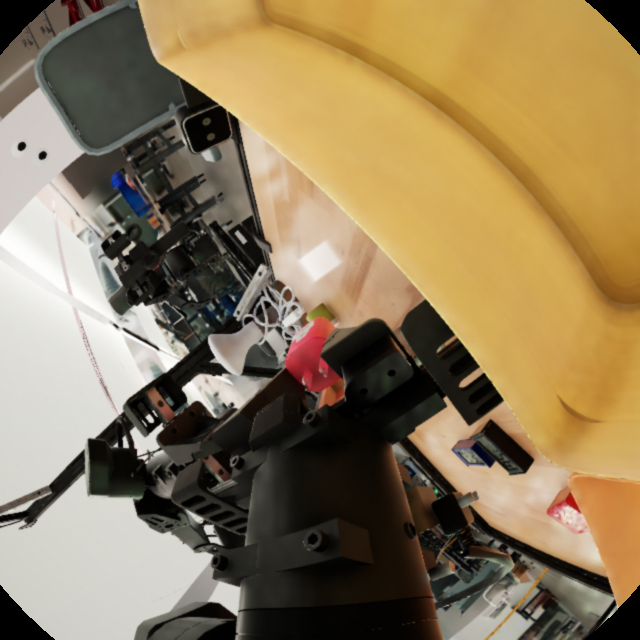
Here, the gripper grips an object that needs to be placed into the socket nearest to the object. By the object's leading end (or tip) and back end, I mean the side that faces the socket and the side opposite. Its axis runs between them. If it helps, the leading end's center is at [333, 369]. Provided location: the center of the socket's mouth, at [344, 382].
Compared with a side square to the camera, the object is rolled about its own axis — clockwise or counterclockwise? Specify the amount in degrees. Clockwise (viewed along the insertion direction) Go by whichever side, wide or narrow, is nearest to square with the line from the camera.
Clockwise, 19.6°

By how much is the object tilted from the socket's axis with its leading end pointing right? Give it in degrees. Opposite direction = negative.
4.4

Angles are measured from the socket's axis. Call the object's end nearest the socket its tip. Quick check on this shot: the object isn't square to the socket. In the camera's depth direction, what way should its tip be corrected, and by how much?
Toward the camera, 5.7°

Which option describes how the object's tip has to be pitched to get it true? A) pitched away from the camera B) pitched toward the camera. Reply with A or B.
B

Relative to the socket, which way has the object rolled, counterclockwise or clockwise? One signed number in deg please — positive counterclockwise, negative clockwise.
-1.3

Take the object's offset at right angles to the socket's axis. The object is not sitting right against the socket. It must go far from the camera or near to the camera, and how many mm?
Near to the camera, by 4.5 mm.

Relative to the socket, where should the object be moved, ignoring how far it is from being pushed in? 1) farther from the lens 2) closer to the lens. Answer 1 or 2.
2
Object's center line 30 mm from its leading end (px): [305, 339]
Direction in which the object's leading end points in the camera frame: [0.65, 0.73, 0.22]
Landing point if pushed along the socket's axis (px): [342, 380]
